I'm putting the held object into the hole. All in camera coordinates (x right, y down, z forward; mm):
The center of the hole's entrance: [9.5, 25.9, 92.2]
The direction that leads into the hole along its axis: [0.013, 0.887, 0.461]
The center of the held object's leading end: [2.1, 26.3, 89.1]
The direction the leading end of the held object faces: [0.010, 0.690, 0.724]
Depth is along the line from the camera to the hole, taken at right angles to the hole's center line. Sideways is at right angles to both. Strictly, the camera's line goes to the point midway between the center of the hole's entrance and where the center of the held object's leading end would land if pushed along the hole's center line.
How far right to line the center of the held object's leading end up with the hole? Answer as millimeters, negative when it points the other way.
7.2
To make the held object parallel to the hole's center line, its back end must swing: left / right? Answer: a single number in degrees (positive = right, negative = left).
-1.5
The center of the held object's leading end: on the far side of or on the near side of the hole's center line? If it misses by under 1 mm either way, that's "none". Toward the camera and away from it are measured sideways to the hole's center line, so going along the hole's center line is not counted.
Near side
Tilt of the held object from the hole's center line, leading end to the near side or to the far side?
Far side
